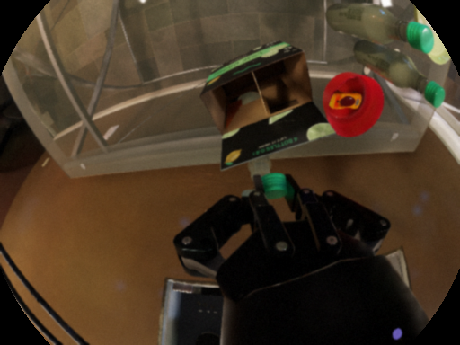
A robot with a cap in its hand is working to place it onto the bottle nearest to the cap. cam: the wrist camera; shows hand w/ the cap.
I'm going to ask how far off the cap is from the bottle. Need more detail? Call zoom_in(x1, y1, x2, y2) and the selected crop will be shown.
zoom_in(220, 130, 320, 230)
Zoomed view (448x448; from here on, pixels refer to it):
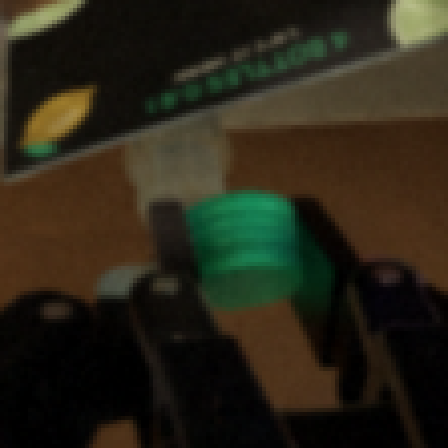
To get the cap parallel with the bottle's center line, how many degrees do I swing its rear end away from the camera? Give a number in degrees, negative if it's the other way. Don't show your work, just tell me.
-12.4
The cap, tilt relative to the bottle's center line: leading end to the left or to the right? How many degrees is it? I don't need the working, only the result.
right, 1.5 degrees
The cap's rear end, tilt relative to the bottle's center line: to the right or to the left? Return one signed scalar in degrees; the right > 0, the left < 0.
-1.5
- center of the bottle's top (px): (184, 211)
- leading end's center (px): (236, 217)
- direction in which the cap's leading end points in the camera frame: [0.00, -0.88, 0.48]
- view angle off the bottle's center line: 51.2 degrees
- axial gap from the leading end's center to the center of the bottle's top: 4.1 mm
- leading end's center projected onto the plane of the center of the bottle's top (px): (233, 202)
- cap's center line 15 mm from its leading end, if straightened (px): (245, 274)
